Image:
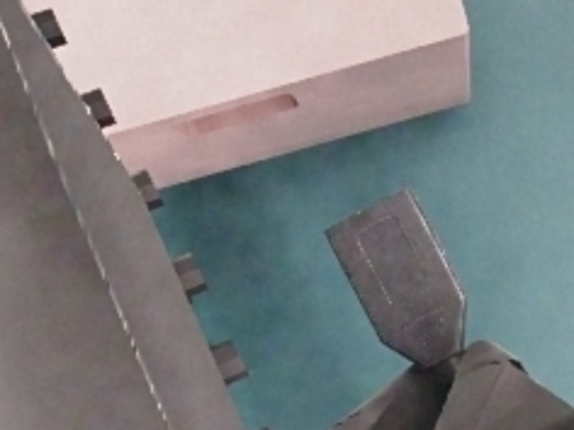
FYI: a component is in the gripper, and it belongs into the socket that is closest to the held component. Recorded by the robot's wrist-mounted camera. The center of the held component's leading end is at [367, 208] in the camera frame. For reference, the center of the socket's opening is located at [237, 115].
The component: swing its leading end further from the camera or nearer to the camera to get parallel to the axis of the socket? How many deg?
0 degrees

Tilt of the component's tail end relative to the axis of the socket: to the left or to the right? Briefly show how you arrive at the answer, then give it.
Leading end at [367, 208]
30 mm back along its center line: [443, 355]
If it were straight, that would be at [411, 368]
The difference has a component of 33.9 px to the right
At about 5.49 px/mm, that's 33.9 / 5.49 = 6.2 mm
Its tail end leans asin(6.2 / 30) = 12° that way, so its leading end points to the left
Final answer: Right

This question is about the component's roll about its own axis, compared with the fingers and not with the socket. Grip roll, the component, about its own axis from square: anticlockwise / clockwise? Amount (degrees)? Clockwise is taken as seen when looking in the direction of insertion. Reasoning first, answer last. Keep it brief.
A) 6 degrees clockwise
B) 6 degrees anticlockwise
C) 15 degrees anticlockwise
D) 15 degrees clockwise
Across its leading end, its midline runs from [324, 230] to [410, 186]
Square in the fingers, that would run from [327, 230] to [408, 186]
So it's rolled about 15° clockwise
Final answer: D

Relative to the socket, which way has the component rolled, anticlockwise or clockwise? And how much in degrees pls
1 degree clockwise

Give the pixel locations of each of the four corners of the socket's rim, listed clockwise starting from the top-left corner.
[167, 126], [289, 92], [302, 106], [188, 138]

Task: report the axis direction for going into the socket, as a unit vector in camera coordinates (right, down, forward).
[-0.26, -0.96, -0.03]

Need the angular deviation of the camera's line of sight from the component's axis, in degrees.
85

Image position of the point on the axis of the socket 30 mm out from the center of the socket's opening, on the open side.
[281, 275]

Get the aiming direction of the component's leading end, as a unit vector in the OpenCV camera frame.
[-0.46, -0.89, -0.04]

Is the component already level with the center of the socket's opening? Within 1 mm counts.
No

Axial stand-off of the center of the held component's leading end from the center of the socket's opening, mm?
22.5 mm

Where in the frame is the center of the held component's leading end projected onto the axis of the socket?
[270, 235]

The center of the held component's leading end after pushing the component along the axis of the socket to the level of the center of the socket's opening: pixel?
[334, 88]
